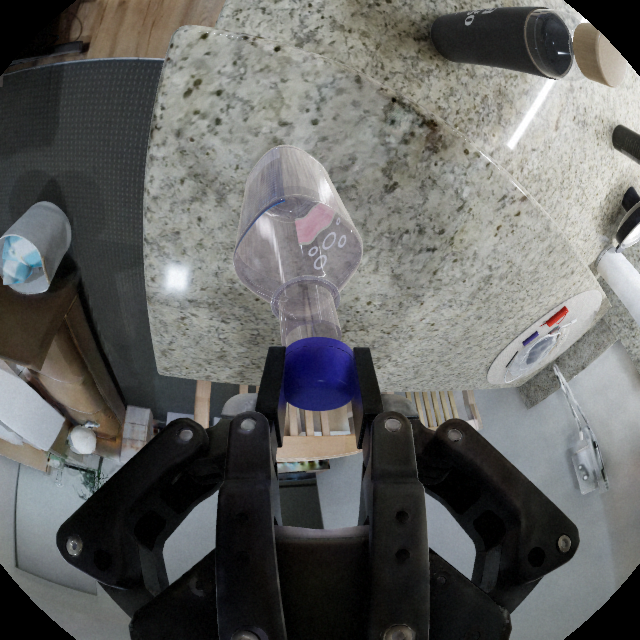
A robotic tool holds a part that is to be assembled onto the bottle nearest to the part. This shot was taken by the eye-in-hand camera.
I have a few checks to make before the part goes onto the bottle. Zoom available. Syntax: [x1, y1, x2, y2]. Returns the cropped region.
[260, 290, 400, 430]
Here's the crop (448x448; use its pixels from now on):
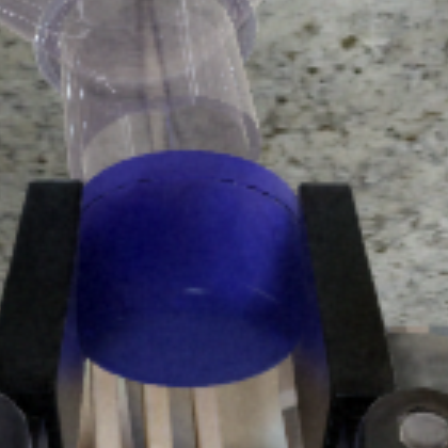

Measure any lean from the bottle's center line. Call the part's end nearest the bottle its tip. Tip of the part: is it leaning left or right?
Right.

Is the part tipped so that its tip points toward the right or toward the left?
Its tip points toward the right.

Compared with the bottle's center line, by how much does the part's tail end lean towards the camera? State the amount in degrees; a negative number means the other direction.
1.1

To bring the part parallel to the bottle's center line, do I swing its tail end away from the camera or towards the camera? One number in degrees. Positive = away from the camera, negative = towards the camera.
1.1

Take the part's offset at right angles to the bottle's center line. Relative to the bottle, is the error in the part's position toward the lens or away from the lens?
Away from the lens

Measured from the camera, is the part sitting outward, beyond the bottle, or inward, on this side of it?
Outward
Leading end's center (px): x=186, y=215
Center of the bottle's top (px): x=165, y=159
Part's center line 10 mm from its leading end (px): x=186, y=281
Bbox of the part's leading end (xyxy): [74, 148, 299, 270]
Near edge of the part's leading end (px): x=176, y=148
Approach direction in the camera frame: [-0.15, -0.76, 0.64]
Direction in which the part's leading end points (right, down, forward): [0.00, -0.76, 0.65]
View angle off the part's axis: 57.3°
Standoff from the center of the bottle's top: 4.3 mm
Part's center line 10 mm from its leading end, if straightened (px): x=198, y=281
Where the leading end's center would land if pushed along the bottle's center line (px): x=182, y=189
